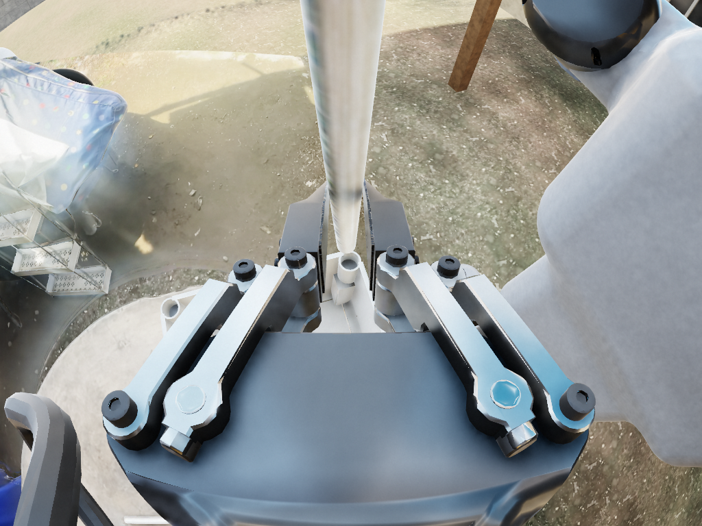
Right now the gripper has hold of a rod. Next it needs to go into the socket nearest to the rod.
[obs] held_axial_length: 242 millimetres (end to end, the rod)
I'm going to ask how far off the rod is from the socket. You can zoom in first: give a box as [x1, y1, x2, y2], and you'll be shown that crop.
[290, 170, 410, 290]
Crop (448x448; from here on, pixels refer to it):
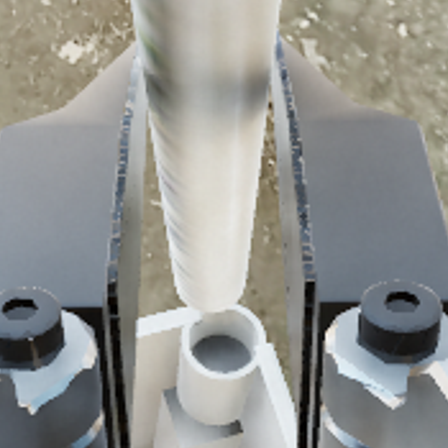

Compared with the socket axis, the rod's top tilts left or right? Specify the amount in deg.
Left, 1°

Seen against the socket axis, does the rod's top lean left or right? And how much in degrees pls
Left, 1°

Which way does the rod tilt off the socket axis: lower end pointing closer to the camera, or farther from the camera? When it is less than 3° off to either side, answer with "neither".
Farther

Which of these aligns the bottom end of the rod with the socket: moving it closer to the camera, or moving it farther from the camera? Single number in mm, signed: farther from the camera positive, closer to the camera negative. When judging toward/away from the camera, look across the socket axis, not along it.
-4.3

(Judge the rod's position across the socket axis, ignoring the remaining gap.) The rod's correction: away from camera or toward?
Toward the camera.

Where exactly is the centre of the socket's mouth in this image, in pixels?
(223, 340)

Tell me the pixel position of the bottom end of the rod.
(210, 278)

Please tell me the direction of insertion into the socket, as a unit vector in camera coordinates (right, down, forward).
[-0.06, 0.37, 0.93]

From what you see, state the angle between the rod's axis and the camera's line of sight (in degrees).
11°

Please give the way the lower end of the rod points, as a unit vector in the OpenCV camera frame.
[-0.01, 0.14, 0.99]

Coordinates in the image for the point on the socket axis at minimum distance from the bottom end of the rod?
(230, 301)

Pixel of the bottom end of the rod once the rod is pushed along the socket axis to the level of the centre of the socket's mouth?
(205, 319)
